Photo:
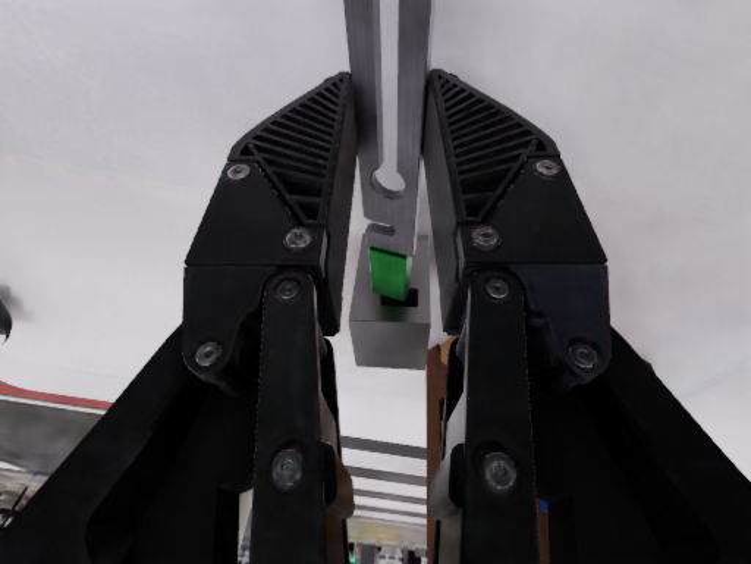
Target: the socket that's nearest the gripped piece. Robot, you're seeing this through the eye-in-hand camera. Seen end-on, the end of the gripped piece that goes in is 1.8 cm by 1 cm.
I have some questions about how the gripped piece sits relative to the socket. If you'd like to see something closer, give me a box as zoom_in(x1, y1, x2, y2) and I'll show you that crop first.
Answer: zoom_in(300, 180, 470, 350)
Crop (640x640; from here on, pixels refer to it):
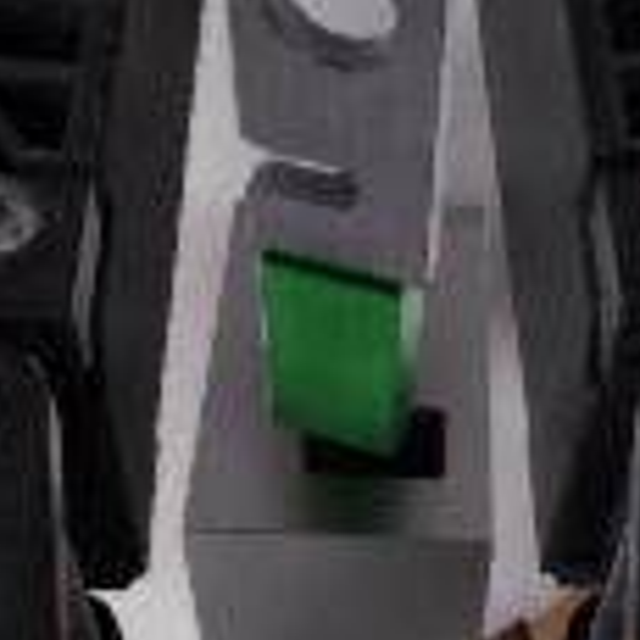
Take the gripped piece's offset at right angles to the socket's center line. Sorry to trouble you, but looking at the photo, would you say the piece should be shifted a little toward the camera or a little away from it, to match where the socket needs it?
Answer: toward
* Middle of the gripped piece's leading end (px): [342, 414]
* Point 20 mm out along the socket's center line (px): [372, 343]
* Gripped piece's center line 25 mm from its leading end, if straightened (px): [340, 285]
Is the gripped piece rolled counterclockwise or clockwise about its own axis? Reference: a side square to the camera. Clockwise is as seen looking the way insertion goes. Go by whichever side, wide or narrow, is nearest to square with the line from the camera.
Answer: Clockwise
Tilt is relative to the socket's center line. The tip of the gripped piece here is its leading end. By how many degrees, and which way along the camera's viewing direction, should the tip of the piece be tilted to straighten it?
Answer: 7° toward the camera
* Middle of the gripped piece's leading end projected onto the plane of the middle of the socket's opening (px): [343, 431]
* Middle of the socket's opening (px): [371, 440]
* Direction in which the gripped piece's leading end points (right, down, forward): [0.04, 0.57, 0.82]
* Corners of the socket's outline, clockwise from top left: [301, 403], [446, 408], [446, 480], [294, 473]
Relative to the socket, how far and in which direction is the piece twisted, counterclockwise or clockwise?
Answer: It's twisted 16° clockwise.
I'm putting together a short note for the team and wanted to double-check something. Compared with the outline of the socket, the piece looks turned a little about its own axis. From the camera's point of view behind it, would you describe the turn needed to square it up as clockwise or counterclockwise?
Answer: Counterclockwise
